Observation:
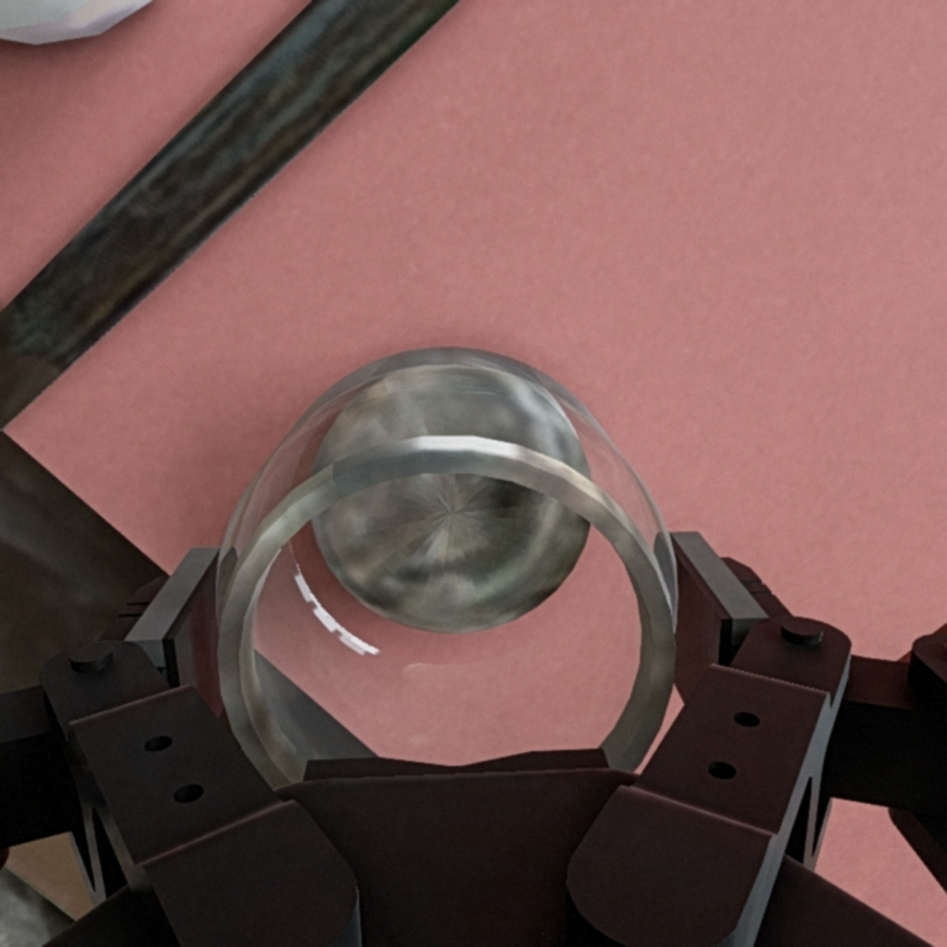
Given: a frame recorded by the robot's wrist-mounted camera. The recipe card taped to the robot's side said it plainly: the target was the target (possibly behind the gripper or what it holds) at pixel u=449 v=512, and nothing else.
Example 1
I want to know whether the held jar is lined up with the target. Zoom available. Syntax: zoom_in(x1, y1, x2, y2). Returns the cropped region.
zoom_in(210, 340, 670, 800)
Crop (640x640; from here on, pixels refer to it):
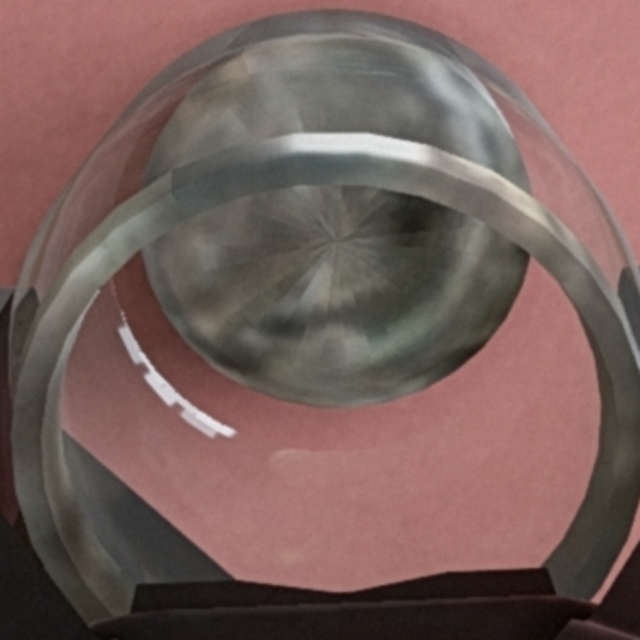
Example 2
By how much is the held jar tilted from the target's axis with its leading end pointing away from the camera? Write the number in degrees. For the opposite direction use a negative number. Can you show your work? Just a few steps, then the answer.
If it were straight, the held jar would be seen about 20° from end-on
It's seen about 20° from end-on
Its rear end leans 20 - 20 = 0°
Answer: 0
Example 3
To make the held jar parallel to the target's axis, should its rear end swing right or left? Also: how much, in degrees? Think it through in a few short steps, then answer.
Leading end at [332, 253]
50 mm back along its center line: [332, 402]
If it were straight, that would be at [320, 405]
The difference has a component of 11.4 px right
At about 8.87 px/mm, that's 11.4 / 8.87 = 1.3 mm
Its rear end leans asin(1.3 / 50) = 1° that way, so its leading end points left
Answer: left, 1°
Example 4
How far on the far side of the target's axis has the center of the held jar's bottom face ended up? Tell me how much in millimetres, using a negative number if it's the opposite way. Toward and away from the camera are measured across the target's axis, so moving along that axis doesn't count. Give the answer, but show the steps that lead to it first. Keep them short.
Leading end at [332, 253], target at [334, 238]
Gap along the axis ≈ 21.0 mm
Pushed straight on, it lands at [335, 211]
Its miss has a component of 27.6 px toward the camera
Scale that way ≈ 5.53 px/mm
Offset = 27.6 / 5.53 = 5.0 mm
Answer: -5.0
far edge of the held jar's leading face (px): [316, 460]
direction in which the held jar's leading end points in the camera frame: [-0.03, -0.28, 0.96]
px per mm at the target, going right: 5.8
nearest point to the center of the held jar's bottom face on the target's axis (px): [331, 283]
